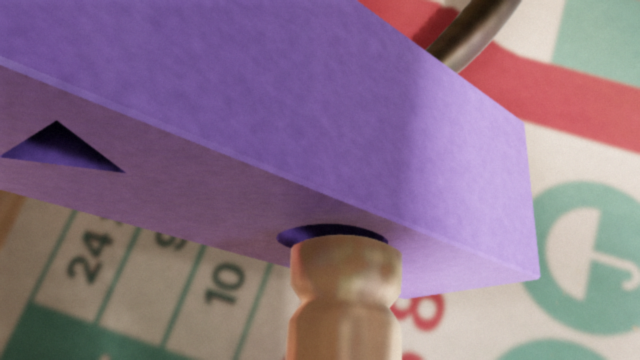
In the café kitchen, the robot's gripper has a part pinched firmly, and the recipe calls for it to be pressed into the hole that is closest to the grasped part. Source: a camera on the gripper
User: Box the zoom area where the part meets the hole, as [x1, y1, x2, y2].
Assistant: [230, 70, 520, 360]
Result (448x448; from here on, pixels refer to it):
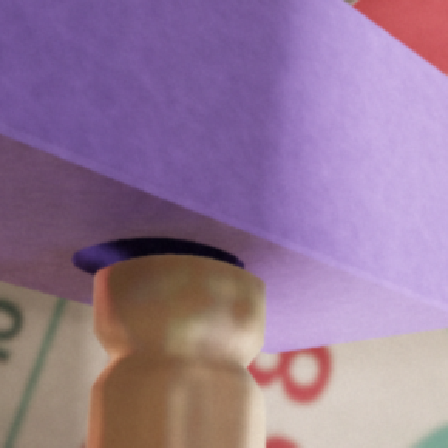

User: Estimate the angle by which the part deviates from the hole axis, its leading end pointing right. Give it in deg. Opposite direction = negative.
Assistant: +1

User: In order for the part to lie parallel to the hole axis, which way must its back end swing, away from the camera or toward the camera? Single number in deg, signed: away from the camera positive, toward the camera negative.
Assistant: 0

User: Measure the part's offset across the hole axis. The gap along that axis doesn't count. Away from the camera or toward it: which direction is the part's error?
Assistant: Toward the camera.

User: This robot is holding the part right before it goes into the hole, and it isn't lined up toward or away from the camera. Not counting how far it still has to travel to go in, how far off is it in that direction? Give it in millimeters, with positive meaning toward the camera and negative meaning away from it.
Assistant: +3 mm

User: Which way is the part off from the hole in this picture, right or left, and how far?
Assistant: Right, 2 mm

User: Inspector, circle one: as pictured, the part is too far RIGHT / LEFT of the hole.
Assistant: Right

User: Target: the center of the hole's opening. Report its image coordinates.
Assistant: [158, 264]

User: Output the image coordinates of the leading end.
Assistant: [181, 277]

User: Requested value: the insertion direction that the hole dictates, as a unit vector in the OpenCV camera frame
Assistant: [0.02, -0.93, 0.37]

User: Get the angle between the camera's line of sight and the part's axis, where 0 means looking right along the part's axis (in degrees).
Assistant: 74°

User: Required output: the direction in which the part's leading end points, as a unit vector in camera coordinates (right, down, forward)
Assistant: [0.04, -0.93, 0.37]

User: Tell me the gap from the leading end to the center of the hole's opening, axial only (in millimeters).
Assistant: 2 mm

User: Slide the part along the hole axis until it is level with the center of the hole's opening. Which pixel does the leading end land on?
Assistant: [181, 256]
